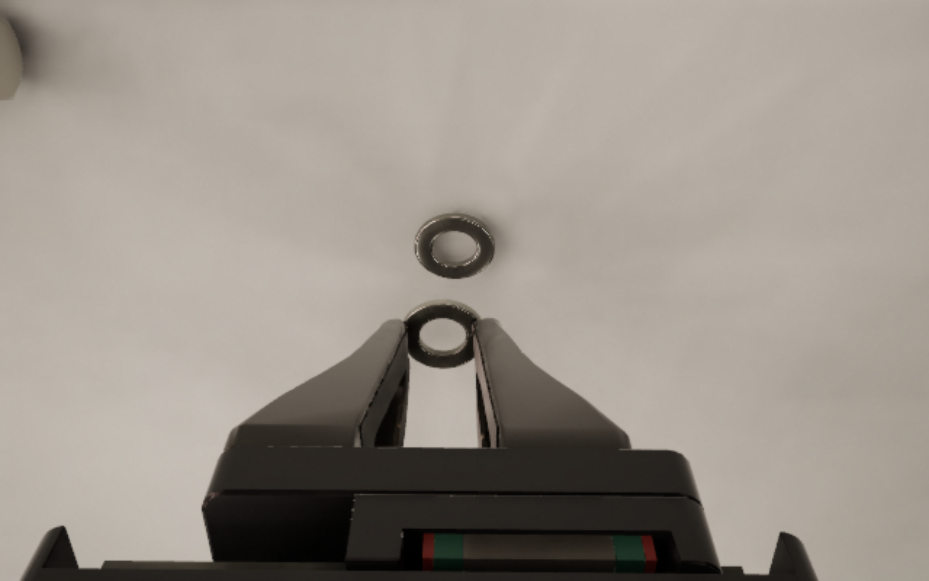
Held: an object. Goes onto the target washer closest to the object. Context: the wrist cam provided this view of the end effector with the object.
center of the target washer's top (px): (454, 249)
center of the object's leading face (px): (443, 332)
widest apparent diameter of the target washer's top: 81 px
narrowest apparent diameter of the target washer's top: 62 px
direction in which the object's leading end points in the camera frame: [0.00, -0.60, 0.80]
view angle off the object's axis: 39.4 deg
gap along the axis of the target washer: 20 mm
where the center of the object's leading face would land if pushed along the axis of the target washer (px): (445, 275)
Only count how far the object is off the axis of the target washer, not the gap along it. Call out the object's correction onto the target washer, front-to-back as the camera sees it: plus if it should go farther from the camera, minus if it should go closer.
-8 mm
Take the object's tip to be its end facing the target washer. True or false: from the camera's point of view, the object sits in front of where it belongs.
False
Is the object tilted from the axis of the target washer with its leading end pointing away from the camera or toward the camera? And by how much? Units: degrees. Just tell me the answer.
away, 5.7 deg
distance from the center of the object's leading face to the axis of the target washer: 9 mm
